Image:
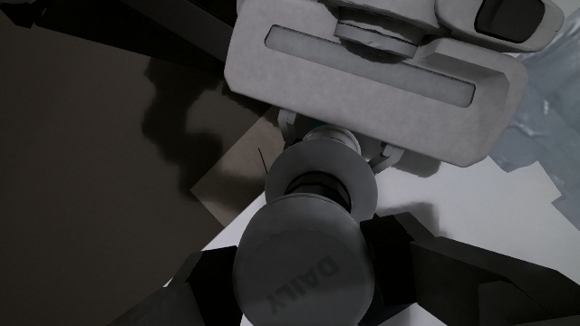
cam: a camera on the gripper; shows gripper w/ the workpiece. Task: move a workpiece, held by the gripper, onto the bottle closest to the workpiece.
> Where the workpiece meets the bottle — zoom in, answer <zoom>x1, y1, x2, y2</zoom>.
<zoom>200, 106, 420, 326</zoom>
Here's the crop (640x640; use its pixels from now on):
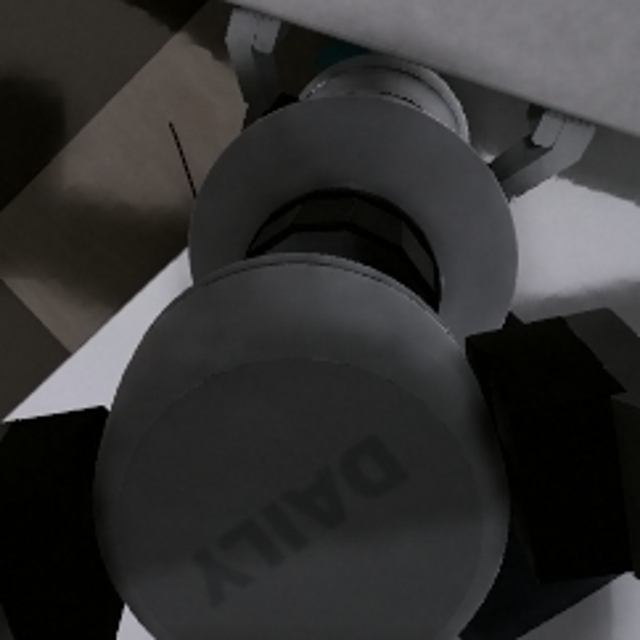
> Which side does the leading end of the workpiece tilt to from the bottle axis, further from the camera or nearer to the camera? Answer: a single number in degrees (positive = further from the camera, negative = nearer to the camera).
4
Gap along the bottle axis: 3.4 cm
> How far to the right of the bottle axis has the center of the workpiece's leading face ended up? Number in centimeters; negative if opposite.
-0.1
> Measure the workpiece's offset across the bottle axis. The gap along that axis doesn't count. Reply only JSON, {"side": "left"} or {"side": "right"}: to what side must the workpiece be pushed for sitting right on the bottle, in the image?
{"side": "right"}
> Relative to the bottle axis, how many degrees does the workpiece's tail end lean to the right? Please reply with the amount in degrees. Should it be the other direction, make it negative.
8
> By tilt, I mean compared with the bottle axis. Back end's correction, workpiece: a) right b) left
b
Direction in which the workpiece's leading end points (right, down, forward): [0.04, -0.17, 0.98]
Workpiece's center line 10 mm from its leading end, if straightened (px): (283, 473)
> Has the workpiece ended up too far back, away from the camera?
No
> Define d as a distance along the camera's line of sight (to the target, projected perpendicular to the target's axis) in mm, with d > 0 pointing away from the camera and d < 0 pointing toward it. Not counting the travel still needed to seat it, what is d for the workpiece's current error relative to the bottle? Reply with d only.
-3
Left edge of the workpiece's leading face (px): (126, 379)
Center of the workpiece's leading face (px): (297, 420)
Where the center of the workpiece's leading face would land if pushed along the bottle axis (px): (329, 304)
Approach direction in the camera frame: [0.19, -0.21, 0.96]
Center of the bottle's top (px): (329, 323)
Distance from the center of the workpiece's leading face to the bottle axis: 0.3 cm
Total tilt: 9 degrees
